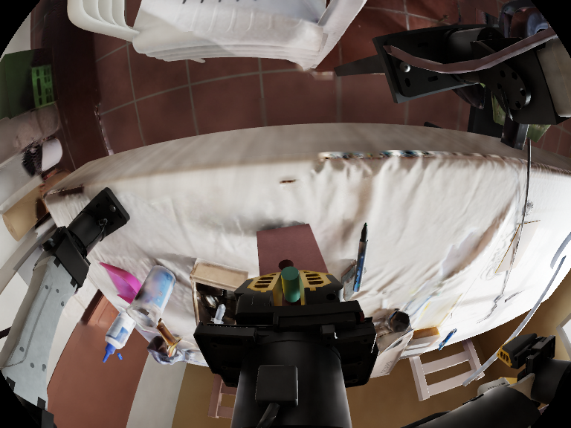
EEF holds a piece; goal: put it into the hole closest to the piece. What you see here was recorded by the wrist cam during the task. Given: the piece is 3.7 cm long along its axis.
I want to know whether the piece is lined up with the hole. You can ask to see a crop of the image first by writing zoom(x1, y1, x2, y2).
zoom(260, 240, 360, 340)
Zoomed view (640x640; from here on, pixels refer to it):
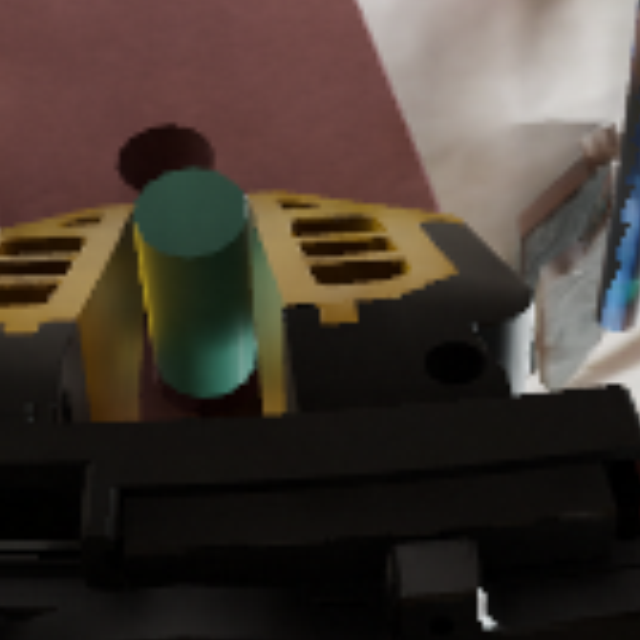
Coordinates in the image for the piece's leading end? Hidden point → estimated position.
(205, 356)
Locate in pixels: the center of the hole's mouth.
(210, 369)
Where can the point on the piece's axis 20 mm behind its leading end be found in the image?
(198, 283)
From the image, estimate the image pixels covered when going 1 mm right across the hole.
6.6
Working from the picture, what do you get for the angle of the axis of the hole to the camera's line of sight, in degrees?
35
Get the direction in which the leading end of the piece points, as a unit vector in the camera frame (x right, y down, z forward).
[0.07, 0.79, 0.61]
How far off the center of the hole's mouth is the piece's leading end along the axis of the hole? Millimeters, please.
4.2 mm
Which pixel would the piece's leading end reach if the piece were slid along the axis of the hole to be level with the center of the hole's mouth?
(207, 371)
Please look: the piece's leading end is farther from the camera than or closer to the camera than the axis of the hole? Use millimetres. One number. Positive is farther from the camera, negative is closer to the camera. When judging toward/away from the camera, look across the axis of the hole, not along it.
-0.3
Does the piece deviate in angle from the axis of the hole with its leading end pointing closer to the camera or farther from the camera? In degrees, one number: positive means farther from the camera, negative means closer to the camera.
+4
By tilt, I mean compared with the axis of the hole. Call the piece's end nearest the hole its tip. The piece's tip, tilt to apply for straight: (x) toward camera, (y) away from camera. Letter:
x
